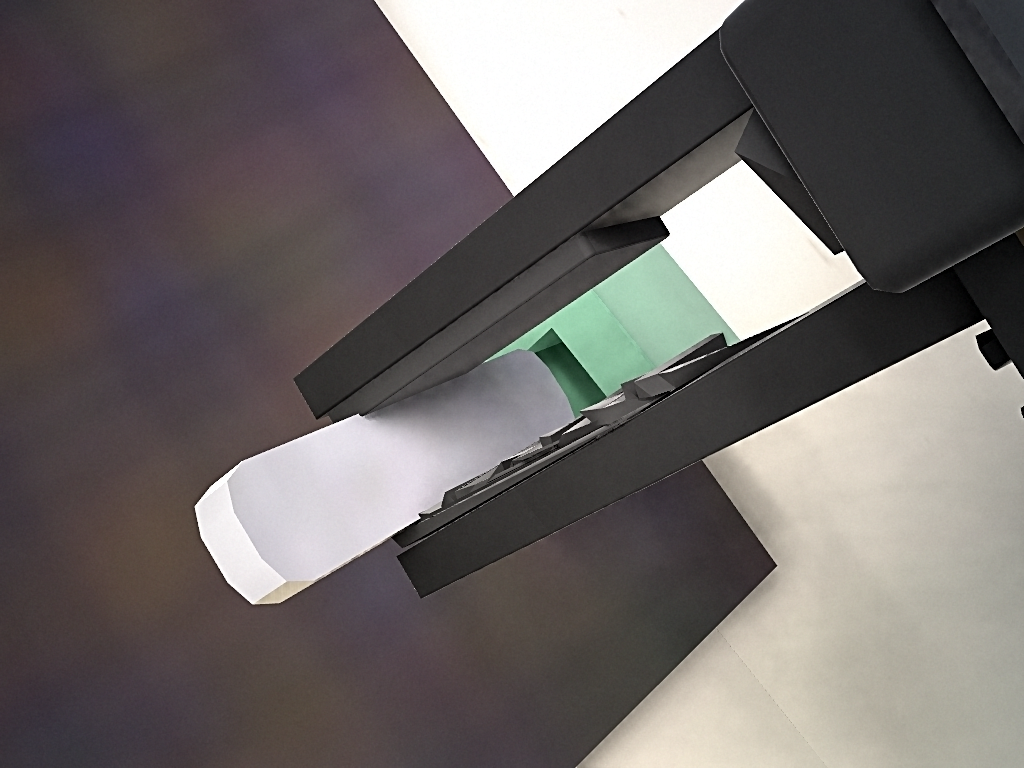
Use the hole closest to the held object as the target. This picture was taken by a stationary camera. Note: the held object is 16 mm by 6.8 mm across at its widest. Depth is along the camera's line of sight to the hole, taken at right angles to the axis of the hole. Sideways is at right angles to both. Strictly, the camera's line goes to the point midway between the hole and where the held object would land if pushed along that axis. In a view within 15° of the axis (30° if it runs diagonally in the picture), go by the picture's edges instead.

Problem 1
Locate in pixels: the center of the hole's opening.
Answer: (566, 384)

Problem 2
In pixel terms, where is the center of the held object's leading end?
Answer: (543, 392)

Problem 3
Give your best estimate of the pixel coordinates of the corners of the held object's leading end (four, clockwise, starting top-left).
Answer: (509, 369), (537, 349), (578, 415), (550, 434)

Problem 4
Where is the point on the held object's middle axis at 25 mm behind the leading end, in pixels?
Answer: (466, 430)

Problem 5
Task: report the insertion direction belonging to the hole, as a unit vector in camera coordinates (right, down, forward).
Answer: [0.44, -0.19, 0.88]

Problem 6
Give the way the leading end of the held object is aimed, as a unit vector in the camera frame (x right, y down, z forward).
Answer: [0.49, -0.23, 0.84]

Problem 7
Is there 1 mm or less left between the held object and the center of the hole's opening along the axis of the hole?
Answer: no

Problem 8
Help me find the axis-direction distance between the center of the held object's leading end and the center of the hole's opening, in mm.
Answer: 8

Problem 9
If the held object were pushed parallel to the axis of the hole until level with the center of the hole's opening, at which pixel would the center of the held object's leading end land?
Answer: (563, 383)

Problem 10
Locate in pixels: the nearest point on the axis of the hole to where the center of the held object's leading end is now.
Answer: (546, 393)

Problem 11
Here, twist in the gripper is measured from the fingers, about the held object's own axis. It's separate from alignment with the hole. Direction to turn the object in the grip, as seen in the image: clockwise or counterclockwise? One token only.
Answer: clockwise

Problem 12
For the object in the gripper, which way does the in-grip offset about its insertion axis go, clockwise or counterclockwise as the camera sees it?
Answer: counterclockwise

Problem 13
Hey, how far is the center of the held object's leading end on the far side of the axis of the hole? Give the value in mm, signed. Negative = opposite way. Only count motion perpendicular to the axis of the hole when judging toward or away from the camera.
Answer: 0

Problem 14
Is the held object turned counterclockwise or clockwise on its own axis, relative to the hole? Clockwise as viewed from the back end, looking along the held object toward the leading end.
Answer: clockwise

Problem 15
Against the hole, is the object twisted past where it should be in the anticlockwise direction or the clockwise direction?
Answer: clockwise

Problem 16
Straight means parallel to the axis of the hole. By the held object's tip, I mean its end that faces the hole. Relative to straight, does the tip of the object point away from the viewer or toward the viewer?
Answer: toward

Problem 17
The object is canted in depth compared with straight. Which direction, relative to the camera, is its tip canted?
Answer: Toward the camera

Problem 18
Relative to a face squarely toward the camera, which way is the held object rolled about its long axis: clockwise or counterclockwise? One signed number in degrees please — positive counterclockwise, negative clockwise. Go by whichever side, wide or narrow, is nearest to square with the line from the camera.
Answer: 7
